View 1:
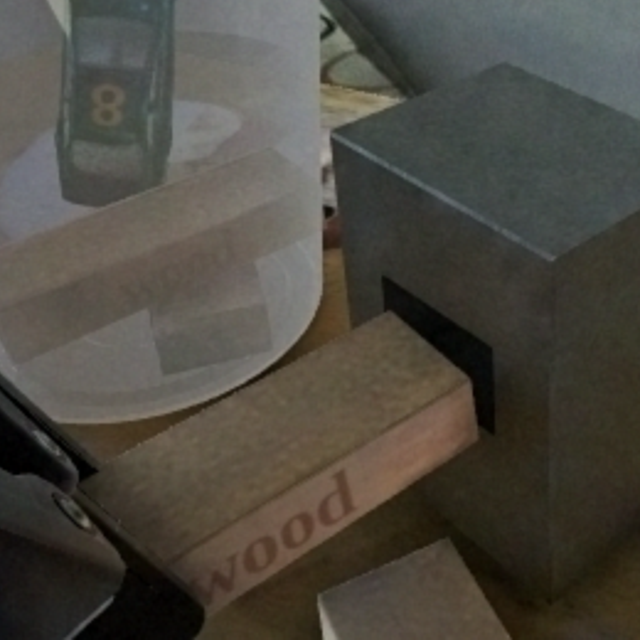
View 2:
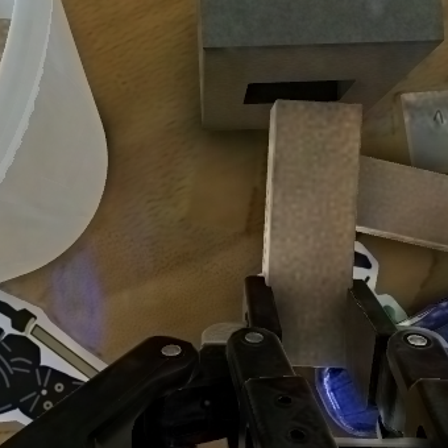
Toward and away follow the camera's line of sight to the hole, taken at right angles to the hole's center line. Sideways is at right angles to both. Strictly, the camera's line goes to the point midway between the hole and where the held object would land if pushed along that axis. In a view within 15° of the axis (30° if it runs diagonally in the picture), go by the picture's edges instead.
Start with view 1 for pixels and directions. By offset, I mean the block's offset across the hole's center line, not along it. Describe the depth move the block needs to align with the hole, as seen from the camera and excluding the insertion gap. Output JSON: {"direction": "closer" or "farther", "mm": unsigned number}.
{"direction": "farther", "mm": 4}
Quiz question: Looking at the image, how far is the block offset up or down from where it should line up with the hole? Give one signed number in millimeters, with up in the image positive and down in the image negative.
-3 mm
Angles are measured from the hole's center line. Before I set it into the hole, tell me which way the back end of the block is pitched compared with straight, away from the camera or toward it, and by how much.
Away from the camera by 7.1°
